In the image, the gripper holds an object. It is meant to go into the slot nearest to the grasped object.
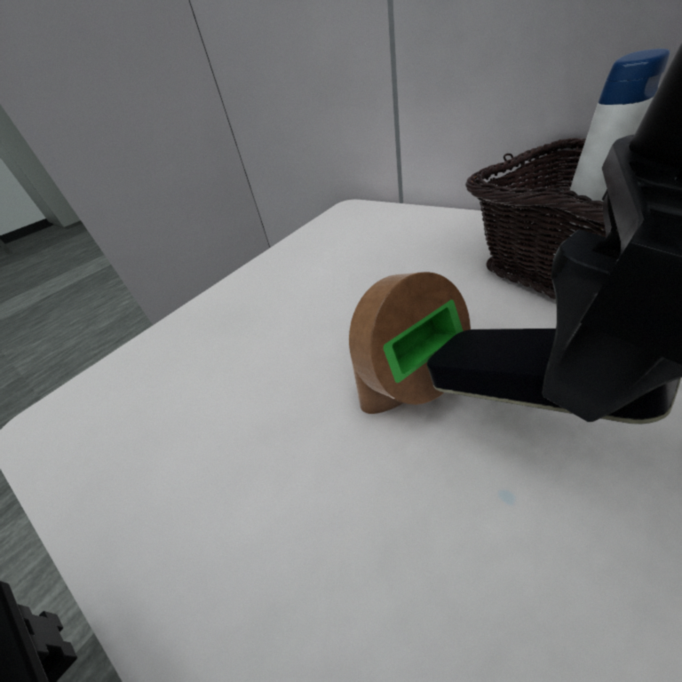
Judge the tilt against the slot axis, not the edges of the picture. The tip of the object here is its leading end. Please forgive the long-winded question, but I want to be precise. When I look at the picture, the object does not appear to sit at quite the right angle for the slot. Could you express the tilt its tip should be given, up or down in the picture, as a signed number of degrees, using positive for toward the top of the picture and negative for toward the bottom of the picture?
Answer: +6°
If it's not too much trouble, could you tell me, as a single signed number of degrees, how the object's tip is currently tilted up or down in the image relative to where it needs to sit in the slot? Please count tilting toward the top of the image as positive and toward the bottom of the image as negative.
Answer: -6°
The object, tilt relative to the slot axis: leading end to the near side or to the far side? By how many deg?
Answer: near side, 6 degrees
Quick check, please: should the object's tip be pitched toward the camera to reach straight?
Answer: No
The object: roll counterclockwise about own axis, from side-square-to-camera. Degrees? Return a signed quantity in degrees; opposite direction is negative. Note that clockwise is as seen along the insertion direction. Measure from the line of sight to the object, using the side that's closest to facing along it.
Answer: 33
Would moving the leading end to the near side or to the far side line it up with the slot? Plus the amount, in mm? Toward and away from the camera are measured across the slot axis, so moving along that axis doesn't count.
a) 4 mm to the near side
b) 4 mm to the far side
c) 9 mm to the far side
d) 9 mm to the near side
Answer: d
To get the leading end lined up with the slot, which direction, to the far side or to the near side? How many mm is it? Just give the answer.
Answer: near side, 9 mm
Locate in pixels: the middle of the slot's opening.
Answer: [426, 339]
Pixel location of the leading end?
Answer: [444, 357]
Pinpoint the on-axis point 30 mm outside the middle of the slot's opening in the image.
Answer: [461, 345]
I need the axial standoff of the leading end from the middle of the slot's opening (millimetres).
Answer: 11 mm
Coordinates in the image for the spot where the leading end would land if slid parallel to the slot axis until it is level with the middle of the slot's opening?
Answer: [432, 355]
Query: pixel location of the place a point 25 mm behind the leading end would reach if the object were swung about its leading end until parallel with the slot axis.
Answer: [475, 364]
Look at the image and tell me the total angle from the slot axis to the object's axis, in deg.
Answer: 9 degrees
